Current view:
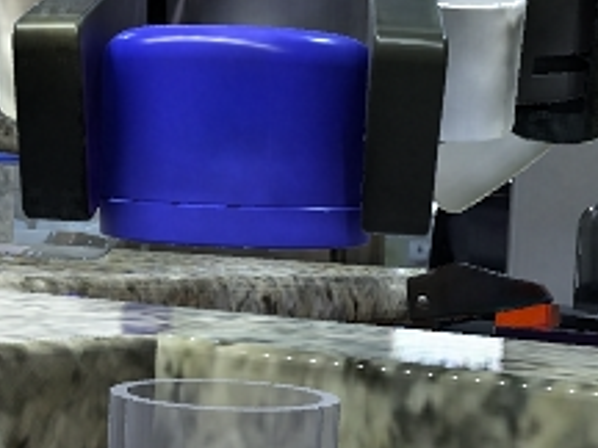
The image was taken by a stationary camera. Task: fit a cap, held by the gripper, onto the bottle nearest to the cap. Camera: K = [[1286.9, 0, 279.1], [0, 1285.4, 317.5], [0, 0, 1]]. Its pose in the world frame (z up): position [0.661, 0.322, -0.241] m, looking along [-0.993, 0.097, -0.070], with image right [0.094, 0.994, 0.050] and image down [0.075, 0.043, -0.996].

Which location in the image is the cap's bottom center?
(234, 238)
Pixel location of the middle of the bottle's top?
(225, 393)
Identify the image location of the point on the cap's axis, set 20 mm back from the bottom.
(240, 56)
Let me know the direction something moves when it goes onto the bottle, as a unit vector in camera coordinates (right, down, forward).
[-0.05, 1.00, 0.07]
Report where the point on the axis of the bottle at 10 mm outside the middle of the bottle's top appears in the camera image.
(229, 303)
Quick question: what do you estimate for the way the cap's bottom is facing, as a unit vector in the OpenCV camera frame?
[-0.04, 0.99, 0.13]
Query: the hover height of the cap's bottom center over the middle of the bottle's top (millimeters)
17 mm
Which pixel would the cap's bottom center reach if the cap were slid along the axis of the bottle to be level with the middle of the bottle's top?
(227, 390)
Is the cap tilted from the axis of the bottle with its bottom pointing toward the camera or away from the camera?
Away
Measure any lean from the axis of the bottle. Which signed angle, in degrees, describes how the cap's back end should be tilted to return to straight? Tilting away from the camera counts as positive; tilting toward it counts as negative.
+3°
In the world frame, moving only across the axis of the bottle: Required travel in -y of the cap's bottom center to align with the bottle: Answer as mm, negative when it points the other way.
0
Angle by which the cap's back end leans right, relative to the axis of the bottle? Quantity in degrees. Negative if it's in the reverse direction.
-1
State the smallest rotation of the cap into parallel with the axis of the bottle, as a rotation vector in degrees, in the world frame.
[-1, -3, 0]
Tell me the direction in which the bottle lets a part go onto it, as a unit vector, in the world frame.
[0.00, 0.00, -1.00]
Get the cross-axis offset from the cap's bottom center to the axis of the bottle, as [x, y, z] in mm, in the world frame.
[2.9, -0.4, 0.0]
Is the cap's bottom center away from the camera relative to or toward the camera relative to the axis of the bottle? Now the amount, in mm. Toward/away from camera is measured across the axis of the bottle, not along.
Hard to tell from this view: somewhere between 2 mm toward and 9 mm away. I'd look again from closer, or from another side.
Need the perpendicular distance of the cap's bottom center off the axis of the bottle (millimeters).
3 mm
